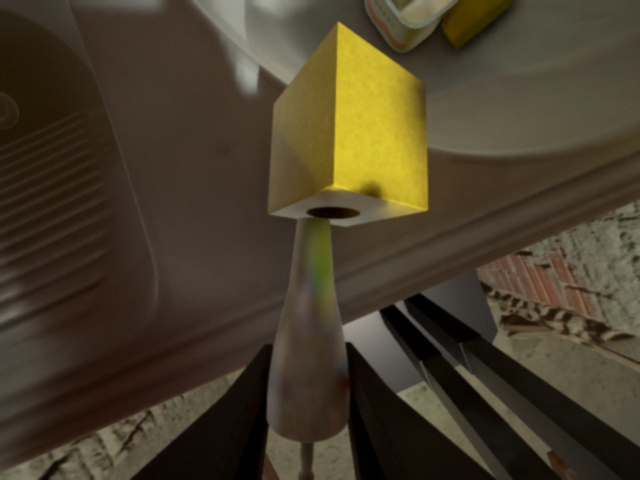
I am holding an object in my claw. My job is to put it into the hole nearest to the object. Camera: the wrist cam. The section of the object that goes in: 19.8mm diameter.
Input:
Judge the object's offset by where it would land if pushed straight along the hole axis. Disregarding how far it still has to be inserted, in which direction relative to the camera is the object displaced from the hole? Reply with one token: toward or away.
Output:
toward

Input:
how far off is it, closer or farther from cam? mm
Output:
closer, 4.2 mm

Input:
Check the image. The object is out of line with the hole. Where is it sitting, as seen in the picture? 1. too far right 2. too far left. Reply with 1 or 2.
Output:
2

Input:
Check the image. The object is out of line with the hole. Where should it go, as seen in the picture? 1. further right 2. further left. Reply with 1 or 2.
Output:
1

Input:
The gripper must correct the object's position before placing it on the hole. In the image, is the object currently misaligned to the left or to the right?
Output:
To the left

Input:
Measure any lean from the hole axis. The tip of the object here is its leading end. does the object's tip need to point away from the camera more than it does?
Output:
yes
